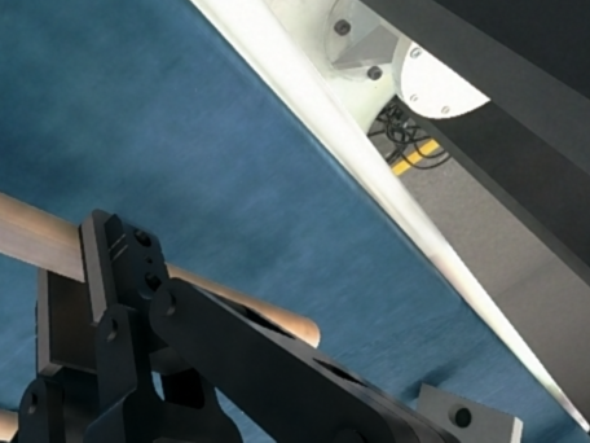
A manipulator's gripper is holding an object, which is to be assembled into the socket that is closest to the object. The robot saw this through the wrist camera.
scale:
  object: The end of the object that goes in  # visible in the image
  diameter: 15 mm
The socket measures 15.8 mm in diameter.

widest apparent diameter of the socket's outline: 27 px
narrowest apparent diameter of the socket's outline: 22 px
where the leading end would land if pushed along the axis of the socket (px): (457, 422)
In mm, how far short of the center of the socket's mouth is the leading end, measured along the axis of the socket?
Unclear when looking along the axis: roughly 201 to 249 mm. A look from the side would settle it.
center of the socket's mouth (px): (459, 415)
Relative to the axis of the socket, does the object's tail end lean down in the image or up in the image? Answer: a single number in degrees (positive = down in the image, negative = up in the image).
0
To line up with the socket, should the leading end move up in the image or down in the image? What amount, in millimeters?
up, 4 mm
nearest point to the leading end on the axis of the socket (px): (314, 326)
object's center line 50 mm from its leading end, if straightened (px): (249, 303)
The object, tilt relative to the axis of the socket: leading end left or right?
right
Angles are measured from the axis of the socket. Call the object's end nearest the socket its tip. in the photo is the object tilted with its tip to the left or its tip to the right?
right
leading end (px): (309, 337)
